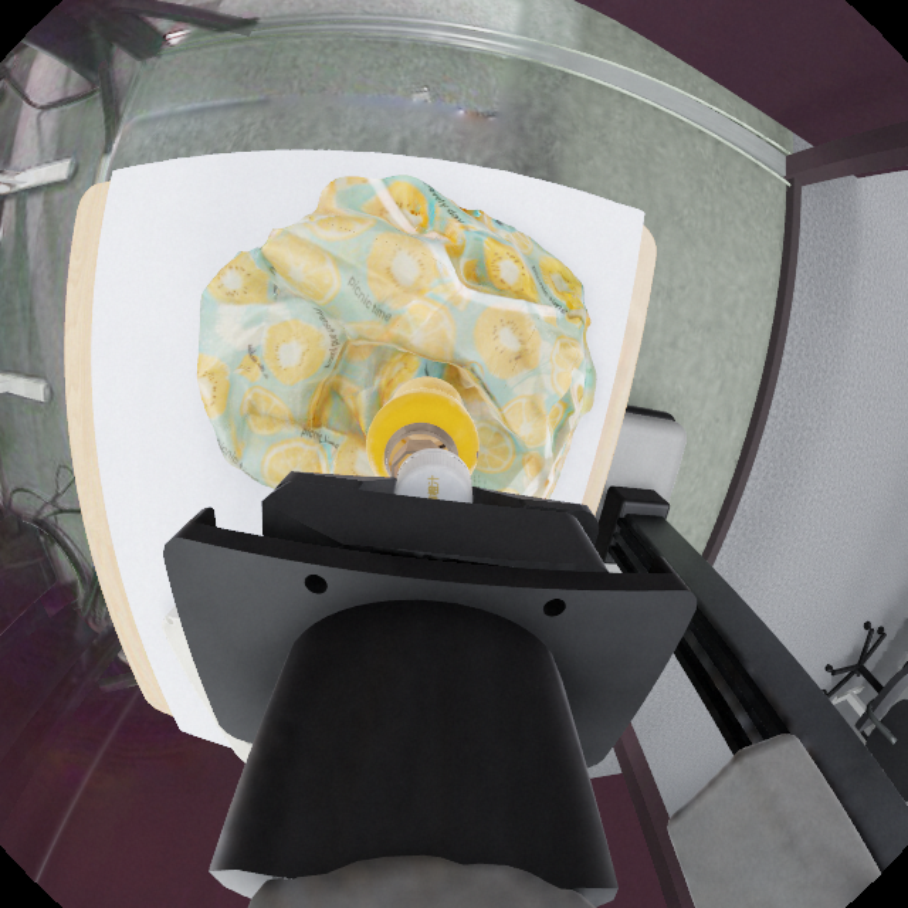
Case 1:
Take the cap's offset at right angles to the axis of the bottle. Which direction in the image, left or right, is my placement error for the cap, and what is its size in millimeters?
Right, 6.6 mm

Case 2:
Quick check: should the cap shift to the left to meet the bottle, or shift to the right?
It should shift to the left.

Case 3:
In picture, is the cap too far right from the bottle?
Yes
